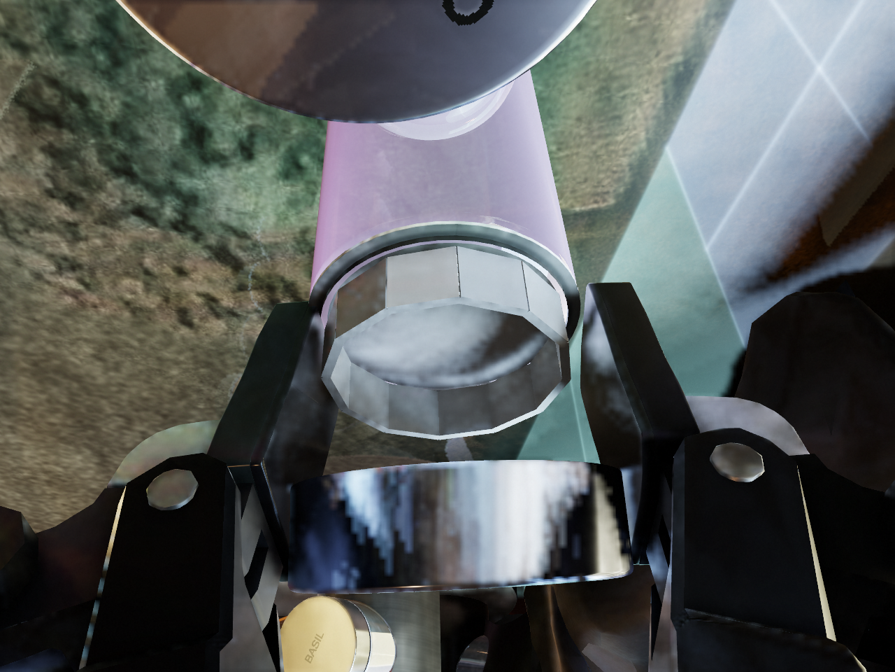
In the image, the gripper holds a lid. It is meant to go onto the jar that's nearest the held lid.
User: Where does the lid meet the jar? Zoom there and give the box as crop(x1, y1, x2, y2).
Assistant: crop(220, 192, 700, 672)
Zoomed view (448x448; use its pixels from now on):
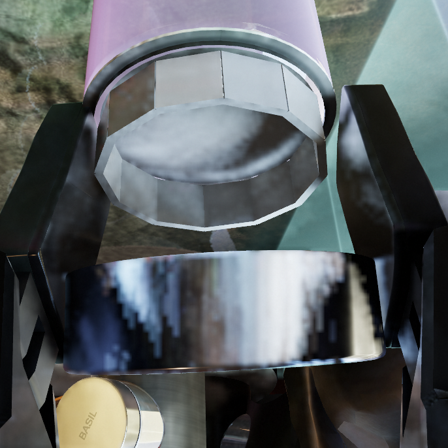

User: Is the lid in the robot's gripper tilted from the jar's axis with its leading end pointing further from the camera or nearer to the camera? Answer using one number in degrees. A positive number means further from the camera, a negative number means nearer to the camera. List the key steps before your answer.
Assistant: If it were straight, the lid would be seen about 65° from end-on
It's seen about 84° from end-on
Its rear end leans 84 - 65 = 19° further from the camera, so its leading end points nearer to the camera
Answer: -19

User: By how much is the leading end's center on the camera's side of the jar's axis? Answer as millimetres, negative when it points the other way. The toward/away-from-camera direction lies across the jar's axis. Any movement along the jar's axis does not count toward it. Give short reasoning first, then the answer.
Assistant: Leading end at (220, 271), jar at (212, 174)
Gap along the axis ≈ 17.1 mm
Pushed straight on, it lands at (214, 173)
Its miss has a component of 1.3 px nearer to the camera
Scale that way ≈ 3.46 px/mm
Offset = 1.3 / 3.46 = 0.4 mm
Answer: +0.4

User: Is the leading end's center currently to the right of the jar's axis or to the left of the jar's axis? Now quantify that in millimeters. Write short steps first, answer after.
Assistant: Leading end at (220, 271), jar at (212, 174)
Gap along the axis ≈ 17.1 mm
Pushed straight on, it lands at (214, 173)
Its miss has a component of 2.4 px to the right
Scale that way ≈ 6.23 px/mm
Offset = 2.4 / 6.23 = 0.4 mm
Answer: 0.4 mm right

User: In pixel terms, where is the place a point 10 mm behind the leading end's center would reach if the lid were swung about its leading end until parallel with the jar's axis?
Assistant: (224, 340)
